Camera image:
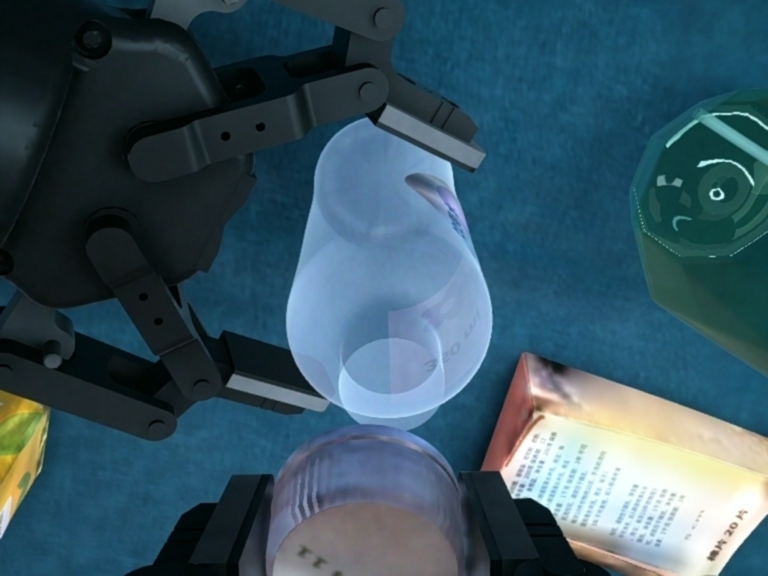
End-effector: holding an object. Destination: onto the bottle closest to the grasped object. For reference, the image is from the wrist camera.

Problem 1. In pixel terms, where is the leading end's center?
[366, 501]
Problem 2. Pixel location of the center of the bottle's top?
[391, 386]
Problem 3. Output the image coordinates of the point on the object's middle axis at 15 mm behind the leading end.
[366, 562]
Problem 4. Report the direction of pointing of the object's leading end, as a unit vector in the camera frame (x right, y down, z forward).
[-0.02, -0.43, 0.90]
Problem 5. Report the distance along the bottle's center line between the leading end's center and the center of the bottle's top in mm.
51.5 mm
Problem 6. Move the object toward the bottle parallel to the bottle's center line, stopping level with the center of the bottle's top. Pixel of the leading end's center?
[365, 368]
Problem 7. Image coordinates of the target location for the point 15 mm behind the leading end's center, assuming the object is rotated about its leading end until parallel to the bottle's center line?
[366, 557]
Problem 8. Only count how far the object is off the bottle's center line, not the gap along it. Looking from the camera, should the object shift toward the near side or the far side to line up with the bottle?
Far side
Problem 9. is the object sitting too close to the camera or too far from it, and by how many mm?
too close to the camera, 5.0 mm
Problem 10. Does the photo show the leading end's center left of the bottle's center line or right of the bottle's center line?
Left
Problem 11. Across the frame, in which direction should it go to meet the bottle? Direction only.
right
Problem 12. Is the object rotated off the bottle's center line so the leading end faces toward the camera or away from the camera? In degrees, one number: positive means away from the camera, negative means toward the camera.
-4
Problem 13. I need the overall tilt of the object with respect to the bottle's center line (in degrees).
4°
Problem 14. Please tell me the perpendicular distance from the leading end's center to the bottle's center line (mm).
7.9 mm
